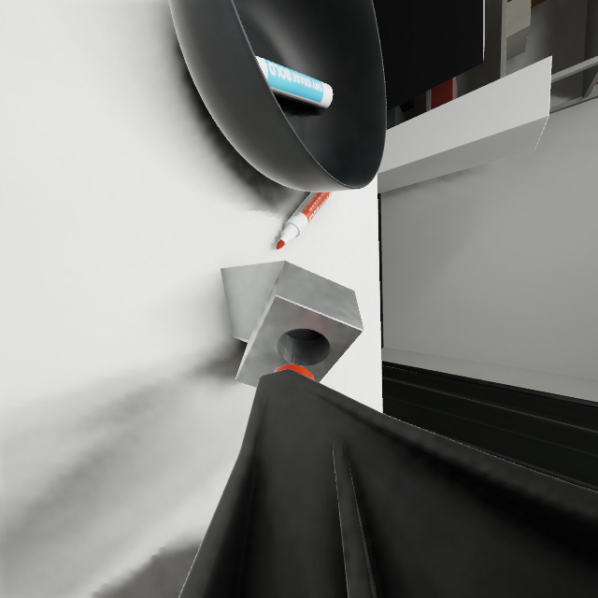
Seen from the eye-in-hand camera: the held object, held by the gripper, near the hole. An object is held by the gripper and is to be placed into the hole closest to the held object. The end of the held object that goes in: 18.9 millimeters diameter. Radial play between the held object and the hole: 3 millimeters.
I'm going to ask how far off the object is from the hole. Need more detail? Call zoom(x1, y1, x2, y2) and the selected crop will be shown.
zoom(240, 290, 360, 410)
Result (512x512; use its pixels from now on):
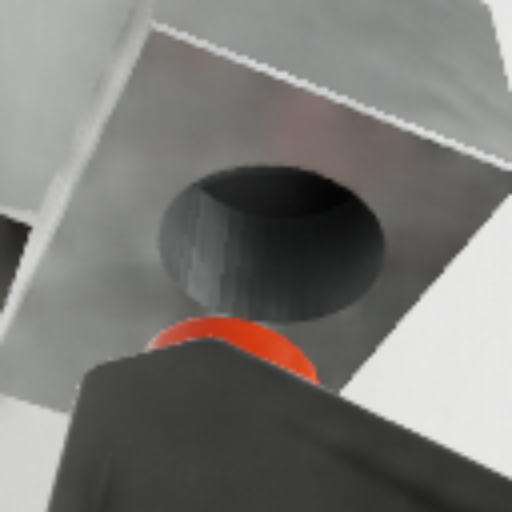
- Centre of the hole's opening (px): (270,249)
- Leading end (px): (230,378)
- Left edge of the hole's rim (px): (157,239)
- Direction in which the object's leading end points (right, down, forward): [0.17, -0.51, 0.84]
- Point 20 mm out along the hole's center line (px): (259,410)
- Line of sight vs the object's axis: 51°
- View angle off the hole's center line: 47°

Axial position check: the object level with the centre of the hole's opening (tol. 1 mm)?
No
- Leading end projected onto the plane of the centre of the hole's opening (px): (244,239)

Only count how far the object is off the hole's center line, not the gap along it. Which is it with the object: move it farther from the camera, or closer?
Move it farther from the camera, 1.2 mm.

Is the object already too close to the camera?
Yes

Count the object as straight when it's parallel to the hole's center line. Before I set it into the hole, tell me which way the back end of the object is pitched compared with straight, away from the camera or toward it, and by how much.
Toward the camera by 3°

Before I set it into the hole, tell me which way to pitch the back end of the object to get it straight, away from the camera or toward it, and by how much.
Away from the camera by 3°

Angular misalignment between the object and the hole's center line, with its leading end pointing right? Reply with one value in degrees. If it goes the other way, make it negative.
6

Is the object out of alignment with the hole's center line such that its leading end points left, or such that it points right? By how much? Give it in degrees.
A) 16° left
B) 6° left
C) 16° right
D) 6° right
D

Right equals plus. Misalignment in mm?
-2.9 mm

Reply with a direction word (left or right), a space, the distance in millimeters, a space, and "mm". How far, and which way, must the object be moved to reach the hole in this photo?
right 2.9 mm
